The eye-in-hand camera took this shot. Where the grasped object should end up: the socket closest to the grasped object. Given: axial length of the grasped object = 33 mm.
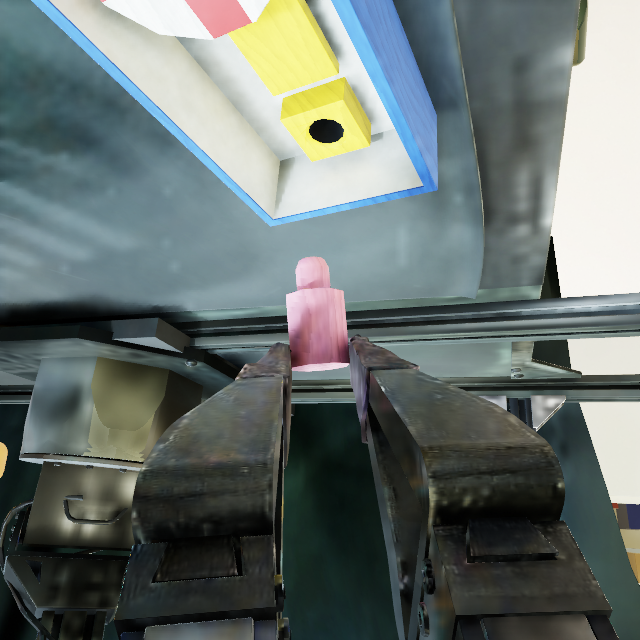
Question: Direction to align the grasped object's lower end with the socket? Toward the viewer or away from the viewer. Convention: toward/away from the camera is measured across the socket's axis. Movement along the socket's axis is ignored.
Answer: Toward
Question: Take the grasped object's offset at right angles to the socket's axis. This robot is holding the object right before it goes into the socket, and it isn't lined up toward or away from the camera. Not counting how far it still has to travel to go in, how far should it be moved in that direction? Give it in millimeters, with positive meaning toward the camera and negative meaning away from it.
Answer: +8.2 mm
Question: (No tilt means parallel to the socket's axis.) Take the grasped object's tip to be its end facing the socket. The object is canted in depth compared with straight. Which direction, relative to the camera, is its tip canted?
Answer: Toward the camera
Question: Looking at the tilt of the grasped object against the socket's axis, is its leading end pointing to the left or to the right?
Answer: Left
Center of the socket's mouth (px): (326, 133)
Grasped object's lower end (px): (311, 260)
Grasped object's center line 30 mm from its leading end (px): (319, 357)
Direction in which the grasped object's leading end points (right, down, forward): [-0.08, -0.98, 0.21]
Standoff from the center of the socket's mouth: 41.6 mm
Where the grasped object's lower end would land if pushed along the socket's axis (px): (320, 150)
